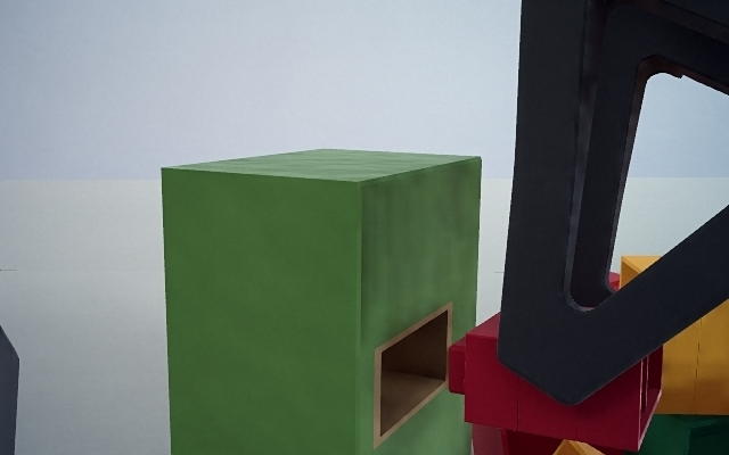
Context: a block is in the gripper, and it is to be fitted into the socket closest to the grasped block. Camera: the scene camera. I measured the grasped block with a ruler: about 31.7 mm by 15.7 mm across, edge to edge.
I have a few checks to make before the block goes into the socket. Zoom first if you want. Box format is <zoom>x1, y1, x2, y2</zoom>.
<zoom>339, 65, 729, 455</zoom>
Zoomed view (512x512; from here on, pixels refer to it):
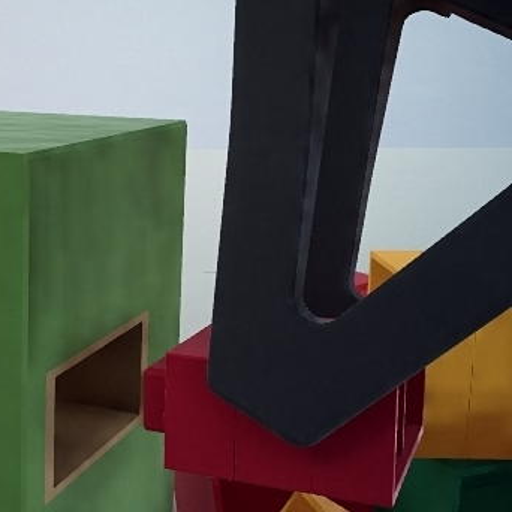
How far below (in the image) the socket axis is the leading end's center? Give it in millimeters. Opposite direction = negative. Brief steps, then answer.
Leading end at (172,377), socket at (101,398)
Gap along the axis ≈ 11.4 mm
Pushed straight in, it lands at (100,365)
Its miss has a component of 31.9 px toward the top of the picture
Scale that way ≈ 6.62 px/mm
Offset = 31.9 / 6.62 = 4.8 mm
Final answer: -4.8
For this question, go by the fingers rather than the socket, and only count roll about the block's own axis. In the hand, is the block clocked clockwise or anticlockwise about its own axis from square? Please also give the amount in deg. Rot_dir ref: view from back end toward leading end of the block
Anticlockwise, 7°
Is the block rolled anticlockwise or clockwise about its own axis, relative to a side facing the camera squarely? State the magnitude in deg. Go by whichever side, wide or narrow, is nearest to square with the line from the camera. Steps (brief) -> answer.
Across its leading end, its midline runs from (171,407) to (172,348)
Square to the camera, that would run from (168,408) to (175,347)
So it's rolled about 16° anticlockwise
Final answer: Anticlockwise, 16°
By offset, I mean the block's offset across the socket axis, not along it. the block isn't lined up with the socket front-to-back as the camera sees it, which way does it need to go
back, away from the camera
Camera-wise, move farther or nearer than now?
Farther
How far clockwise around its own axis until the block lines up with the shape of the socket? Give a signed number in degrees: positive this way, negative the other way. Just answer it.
-3
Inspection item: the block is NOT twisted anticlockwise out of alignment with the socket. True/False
True
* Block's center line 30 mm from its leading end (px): (386,406)
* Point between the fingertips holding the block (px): (285,396)
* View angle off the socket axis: 68°
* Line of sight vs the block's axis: 72°
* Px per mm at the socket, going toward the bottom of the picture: 6.6
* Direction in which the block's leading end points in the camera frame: [-0.89, -0.05, 0.45]
